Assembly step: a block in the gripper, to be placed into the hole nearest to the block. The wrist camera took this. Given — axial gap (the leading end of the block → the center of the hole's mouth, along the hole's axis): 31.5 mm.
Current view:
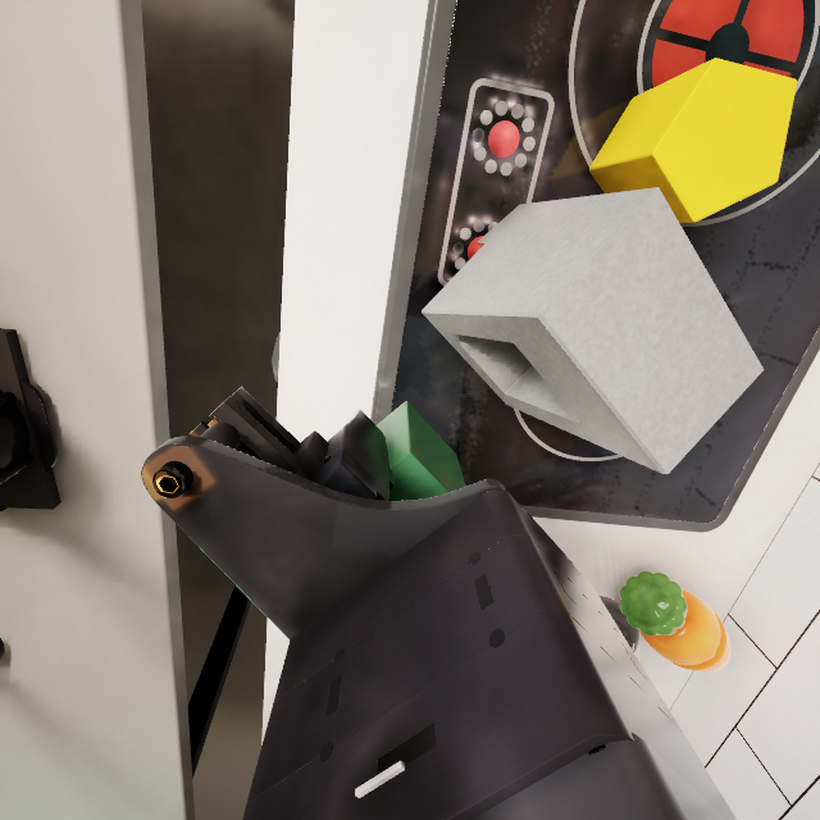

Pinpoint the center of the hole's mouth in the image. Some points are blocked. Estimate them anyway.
(508, 373)
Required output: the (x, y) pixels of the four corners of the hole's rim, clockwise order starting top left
(449, 333), (513, 343), (583, 425), (505, 394)
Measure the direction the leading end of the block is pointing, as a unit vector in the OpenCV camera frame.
[0.76, -0.62, -0.20]
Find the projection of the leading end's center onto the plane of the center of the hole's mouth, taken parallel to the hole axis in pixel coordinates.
(512, 373)
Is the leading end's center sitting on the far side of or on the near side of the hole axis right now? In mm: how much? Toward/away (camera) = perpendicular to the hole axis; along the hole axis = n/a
near side, 3 mm
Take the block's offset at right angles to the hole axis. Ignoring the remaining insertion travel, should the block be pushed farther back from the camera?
Yes.
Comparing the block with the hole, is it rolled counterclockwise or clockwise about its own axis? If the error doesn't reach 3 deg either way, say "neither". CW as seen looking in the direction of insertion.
counterclockwise
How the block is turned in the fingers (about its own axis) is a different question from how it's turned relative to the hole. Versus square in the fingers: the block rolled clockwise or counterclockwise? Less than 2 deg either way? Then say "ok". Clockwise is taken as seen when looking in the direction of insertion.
ok
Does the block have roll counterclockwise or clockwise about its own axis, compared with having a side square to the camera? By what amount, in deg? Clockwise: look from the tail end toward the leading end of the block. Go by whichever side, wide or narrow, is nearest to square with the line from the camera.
clockwise, 24 deg
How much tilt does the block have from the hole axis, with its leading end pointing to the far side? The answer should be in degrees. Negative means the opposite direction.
-12
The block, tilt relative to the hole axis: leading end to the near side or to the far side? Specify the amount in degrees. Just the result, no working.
near side, 12 deg
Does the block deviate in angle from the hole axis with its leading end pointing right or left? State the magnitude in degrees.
right, 9 deg
